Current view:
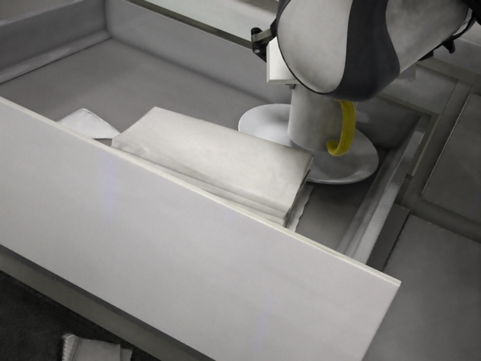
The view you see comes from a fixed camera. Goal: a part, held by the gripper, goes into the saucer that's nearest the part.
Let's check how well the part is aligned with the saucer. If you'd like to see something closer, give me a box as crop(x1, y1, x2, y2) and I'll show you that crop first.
crop(160, 0, 460, 300)
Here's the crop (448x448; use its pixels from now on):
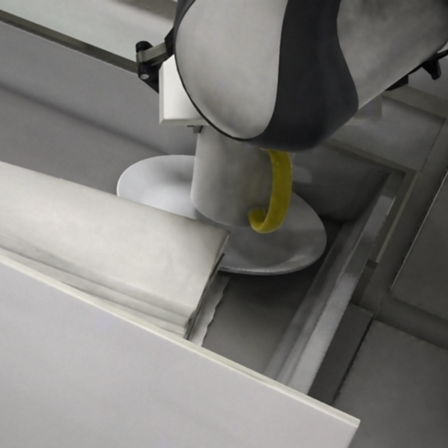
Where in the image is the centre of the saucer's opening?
(222, 208)
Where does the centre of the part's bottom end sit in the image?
(236, 201)
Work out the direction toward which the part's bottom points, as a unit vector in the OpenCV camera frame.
[-0.06, 0.78, 0.62]
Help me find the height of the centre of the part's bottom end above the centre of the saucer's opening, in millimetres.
12.0 mm
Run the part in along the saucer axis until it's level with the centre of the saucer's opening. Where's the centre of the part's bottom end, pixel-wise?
(232, 213)
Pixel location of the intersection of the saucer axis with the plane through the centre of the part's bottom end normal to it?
(226, 197)
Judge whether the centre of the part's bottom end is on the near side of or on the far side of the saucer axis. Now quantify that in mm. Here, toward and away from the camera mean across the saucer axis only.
near side, 2.1 mm
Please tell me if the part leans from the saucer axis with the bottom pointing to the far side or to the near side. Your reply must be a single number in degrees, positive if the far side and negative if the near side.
+6
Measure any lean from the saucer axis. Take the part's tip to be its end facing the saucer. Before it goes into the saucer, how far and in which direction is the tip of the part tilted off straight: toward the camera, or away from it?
6° away from the camera
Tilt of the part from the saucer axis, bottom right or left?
right
